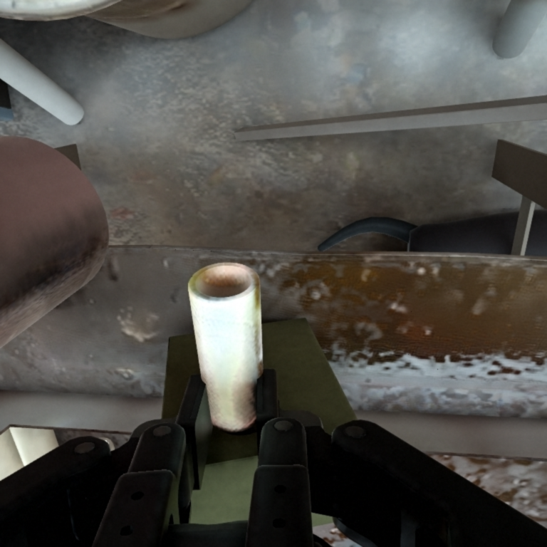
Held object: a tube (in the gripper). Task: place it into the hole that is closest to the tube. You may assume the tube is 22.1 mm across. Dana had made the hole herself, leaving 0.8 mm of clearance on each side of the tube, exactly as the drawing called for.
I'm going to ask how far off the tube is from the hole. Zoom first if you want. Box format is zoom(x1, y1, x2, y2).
zoom(130, 190, 450, 510)
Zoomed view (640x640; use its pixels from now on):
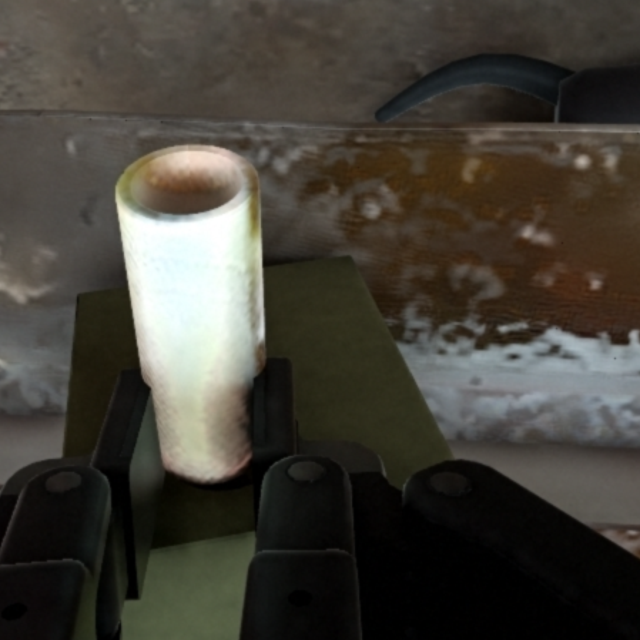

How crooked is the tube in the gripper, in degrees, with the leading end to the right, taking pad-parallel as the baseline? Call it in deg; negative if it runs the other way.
-1

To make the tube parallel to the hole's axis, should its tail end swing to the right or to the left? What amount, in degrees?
Left, 1°

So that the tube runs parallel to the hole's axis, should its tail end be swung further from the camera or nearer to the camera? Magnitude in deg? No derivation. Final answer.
Further, 11°
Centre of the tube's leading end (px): x=210, y=436
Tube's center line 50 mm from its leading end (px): x=191, y=230
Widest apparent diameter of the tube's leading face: 116 px
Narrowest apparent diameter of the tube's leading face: 92 px
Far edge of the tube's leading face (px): x=206, y=392
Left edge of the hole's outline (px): x=165, y=455
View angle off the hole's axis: 50°
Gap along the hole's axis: 3.0 mm
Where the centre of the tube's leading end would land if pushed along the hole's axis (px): x=212, y=449
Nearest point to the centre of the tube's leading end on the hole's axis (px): x=225, y=433
